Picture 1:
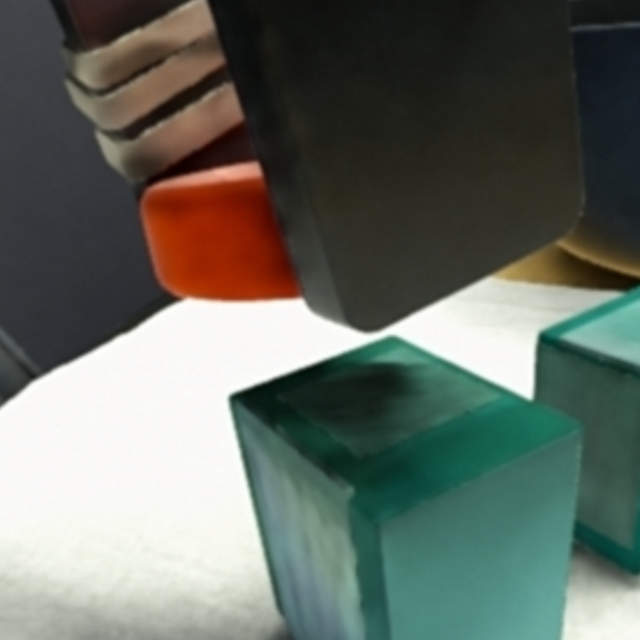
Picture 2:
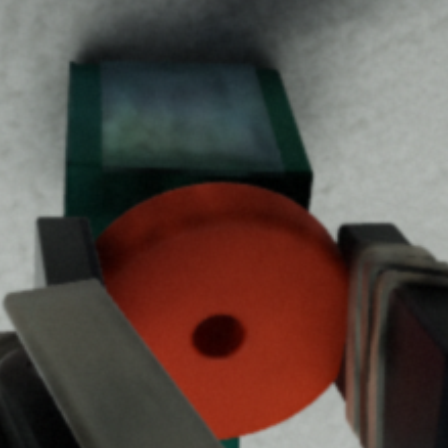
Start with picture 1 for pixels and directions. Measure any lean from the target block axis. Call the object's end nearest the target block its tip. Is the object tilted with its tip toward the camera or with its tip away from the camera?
It's tilted 7° with its tip toward the camera.
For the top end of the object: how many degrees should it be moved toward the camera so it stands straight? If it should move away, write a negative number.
+7°
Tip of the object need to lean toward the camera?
No
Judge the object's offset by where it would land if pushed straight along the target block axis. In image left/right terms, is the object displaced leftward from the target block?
Yes
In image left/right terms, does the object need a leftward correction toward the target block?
No
